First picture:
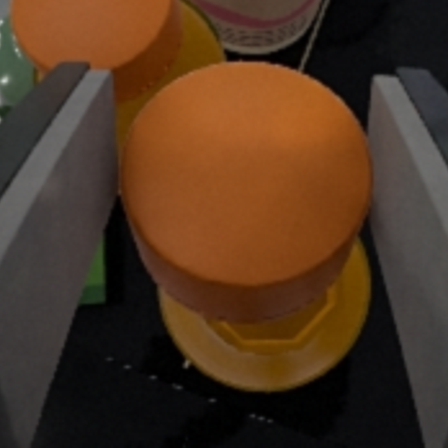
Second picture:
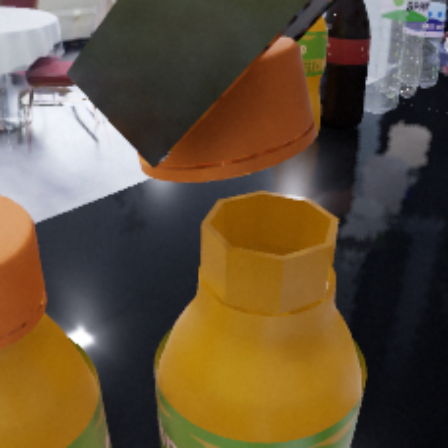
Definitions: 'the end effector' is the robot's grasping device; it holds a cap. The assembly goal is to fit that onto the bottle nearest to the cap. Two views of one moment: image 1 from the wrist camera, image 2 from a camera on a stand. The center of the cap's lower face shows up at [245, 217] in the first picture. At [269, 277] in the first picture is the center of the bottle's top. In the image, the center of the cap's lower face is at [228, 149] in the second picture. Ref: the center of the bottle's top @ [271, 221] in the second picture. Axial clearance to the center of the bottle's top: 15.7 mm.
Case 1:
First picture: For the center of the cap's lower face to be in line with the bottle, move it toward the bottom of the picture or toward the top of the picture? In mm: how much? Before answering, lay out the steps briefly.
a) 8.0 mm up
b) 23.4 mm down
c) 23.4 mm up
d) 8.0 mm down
Lower end at [245, 217], bottle at [269, 277]
Gap along the axis ≈ 15.7 mm
Pushed straight on, it lands at [245, 229]
Its miss has a component of 47.3 px toward the top of the picture
Scale that way ≈ 5.9 px/mm
Offset = 47.3 / 5.9 = 8.0 mm
Answer: d
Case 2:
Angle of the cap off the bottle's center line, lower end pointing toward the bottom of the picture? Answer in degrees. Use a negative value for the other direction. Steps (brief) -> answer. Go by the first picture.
Lower end at [245, 217]
10 mm back along its center line: [245, 188]
If it were straight, that would be at [244, 207]
The difference has a component of 18.8 px toward the top of the picture
At about 7.45 px/mm, that's 18.8 / 7.45 = 2.5 mm
Its rear end leans asin(2.5 / 10) = 14° that way, so its lower end points toward the bottom of the picture
Answer: 14
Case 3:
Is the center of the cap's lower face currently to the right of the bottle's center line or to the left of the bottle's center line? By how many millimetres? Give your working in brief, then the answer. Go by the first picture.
Lower end at [245, 217], bottle at [269, 277]
Gap along the axis ≈ 15.7 mm
Pushed straight on, it lands at [245, 229]
Its miss has a component of 23.5 px to the left
Scale that way ≈ 5.93 px/mm
Offset = 23.5 / 5.93 = 4.0 mm
Answer: 4.0 mm left
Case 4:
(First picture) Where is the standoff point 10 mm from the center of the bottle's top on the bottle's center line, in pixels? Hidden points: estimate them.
[271, 274]
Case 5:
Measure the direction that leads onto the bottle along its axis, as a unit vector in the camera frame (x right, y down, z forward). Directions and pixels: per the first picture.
[0.02, 0.19, 0.98]
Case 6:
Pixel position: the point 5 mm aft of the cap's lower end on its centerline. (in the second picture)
[222, 123]
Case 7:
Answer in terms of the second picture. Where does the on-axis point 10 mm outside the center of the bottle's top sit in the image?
[274, 176]
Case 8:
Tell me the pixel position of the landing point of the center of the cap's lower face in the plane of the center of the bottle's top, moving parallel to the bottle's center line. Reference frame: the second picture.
[225, 223]
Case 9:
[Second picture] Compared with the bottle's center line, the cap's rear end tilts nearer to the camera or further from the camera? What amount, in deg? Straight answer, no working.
5° further
